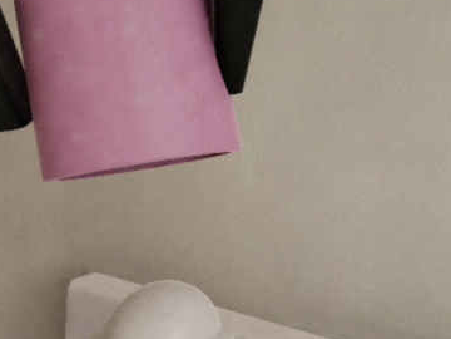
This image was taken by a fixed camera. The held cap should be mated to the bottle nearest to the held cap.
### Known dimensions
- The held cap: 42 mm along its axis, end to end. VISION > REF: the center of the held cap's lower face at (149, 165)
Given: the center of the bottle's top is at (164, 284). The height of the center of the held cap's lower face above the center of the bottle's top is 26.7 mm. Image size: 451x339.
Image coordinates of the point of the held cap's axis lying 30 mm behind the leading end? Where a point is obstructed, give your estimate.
(123, 16)
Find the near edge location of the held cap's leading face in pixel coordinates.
(143, 162)
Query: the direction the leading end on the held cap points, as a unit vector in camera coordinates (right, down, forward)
[0.17, 0.99, 0.00]
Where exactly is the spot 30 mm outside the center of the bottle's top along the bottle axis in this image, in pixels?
(166, 146)
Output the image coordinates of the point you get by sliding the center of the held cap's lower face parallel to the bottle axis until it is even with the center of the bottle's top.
(147, 296)
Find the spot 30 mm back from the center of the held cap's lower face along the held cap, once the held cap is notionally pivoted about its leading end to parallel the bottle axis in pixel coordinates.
(150, 11)
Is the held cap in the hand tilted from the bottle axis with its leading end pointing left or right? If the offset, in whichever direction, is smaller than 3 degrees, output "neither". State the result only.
Right
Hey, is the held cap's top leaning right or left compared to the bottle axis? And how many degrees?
Left, 10 degrees
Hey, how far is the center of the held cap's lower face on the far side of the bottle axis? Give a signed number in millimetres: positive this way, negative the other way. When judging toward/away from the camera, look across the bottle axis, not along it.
-6.2
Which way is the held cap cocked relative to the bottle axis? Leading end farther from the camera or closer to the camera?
Closer
